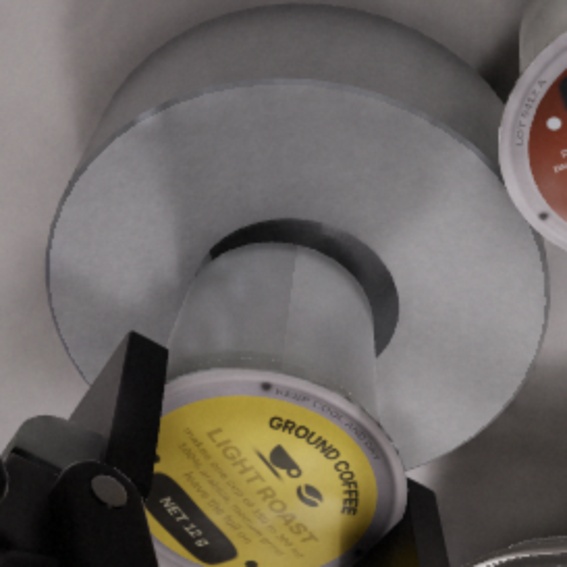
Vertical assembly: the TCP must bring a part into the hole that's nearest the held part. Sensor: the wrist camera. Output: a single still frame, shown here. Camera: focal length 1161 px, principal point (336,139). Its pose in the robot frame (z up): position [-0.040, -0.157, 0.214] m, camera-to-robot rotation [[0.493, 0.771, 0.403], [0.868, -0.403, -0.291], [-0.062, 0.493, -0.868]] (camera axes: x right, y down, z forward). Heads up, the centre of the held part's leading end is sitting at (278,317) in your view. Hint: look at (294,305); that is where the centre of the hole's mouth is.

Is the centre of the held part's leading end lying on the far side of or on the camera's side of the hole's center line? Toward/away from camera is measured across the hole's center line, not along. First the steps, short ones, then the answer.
Leading end at (278,317), hole at (294,305)
Gap along the axis ≈ 0.6 mm
Pushed straight in, it lands at (278,315)
Its miss has a component of 12.2 px away from the camera
Scale that way ≈ 4.04 px/mm
Offset = 12.2 / 4.04 = 3.0 mm
So: far side
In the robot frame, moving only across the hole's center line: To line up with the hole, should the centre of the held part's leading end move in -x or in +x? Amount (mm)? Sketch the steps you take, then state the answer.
Move right ≈ 2.8 mm, along [0.62, 0.79, 0.00]
Move away from the camera ≈ -3.0 mm, along [0.79, -0.62, 0.00]
x: 2.8 × 0.62 + -3.0 × 0.79 = -0.6 mm
So: 0.6 mm -x
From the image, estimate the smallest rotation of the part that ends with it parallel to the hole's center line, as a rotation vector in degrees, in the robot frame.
[0, 0, 0]
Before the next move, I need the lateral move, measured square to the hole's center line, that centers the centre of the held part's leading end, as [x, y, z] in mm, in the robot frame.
[-0.6, 4.1, 0.0]
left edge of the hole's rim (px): (191,289)
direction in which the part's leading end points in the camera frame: [0.05, -0.50, 0.87]
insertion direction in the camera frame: [0.06, -0.49, 0.87]
